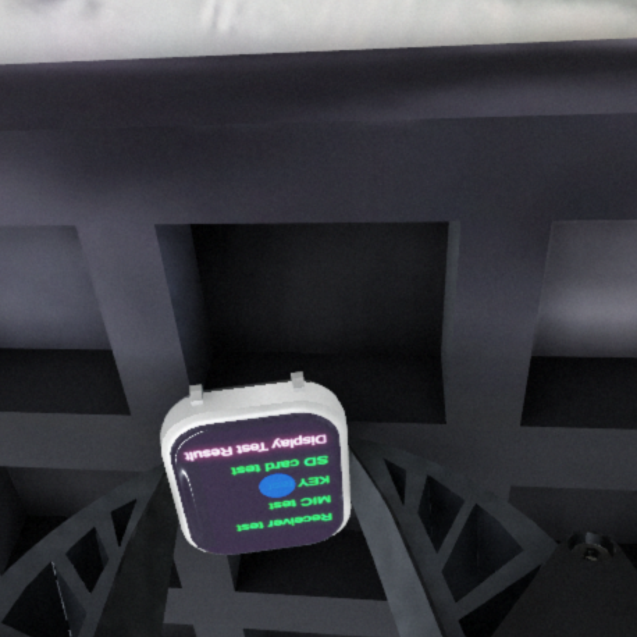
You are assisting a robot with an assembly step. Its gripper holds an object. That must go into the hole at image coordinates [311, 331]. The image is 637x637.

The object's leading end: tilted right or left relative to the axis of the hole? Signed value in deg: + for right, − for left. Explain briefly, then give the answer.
Leading end at (257,447)
10 mm back along its center line: (261,484)
If it were straight, that would be at (251,485)
The difference has a component of 9.7 px right
At about 4.86 px/mm, that's 9.7 / 4.86 = 2.0 mm
Its rear end leans asin(2.0 / 10) = 12° that way, so its leading end points left
So: -12
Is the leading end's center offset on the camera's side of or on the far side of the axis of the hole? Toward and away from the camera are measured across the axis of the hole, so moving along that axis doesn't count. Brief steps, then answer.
Leading end at (257,447), hole at (311,331)
Gap along the axis ≈ 9.1 mm
Pushed straight in, it lands at (263,415)
Its miss has a component of 89.9 px away from the camera
Scale that way ≈ 3.3 px/mm
Offset = 89.9 / 3.3 = 27.2 mm
So: Far side
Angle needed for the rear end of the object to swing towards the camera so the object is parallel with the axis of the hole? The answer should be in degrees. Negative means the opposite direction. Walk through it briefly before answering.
Leading end at (257,447)
10 mm back along its center line: (261,484)
If it were straight, that would be at (251,485)
The difference has a component of 1.5 px towards the camera
At about 2.99 px/mm, that's 1.5 / 2.99 = 0.5 mm
Its rear end leans asin(0.5 / 10) = 3° that way, so its leading end points away from the camera
So: -3
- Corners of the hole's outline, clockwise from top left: (152,223), (462,220), (447,424), (195,417)
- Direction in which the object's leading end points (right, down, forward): [-0.09, -0.59, 0.80]
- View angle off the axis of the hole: 42°
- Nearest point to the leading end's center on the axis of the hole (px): (308,363)
